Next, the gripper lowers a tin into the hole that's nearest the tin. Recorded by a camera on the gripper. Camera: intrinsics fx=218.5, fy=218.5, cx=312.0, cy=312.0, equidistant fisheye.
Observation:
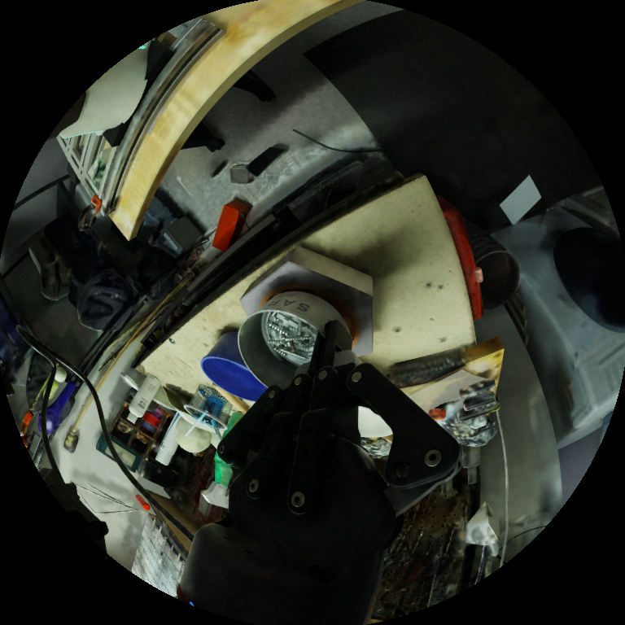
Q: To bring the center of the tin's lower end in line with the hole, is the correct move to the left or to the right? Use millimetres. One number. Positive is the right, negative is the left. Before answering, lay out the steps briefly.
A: Leading end at (303, 336), hole at (307, 327)
Gap along the axis ≈ 11.0 mm
Pushed straight in, it lands at (306, 326)
Its miss has a component of 0.7 px to the left
Scale that way ≈ 1.15 px/mm
Offset = 0.7 / 1.15 = 0.6 mm
So: 0.6
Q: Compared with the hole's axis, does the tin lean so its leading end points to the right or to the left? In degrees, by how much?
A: right, 12 deg
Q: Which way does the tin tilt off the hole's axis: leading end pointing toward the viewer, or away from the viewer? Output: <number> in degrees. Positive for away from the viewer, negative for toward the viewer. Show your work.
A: If it were straight, the tin would be seen about 51° from end-on
It's seen about 41° from end-on
Its back end leans 51 - 41 = 10° toward the viewer, so its leading end points away from the viewer
So: 10
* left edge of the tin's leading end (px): (262, 316)
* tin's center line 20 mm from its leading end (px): (293, 350)
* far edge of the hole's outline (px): (298, 353)
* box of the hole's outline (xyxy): [262, 288, 355, 356]
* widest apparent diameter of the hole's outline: 96 px
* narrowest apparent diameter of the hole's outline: 65 px
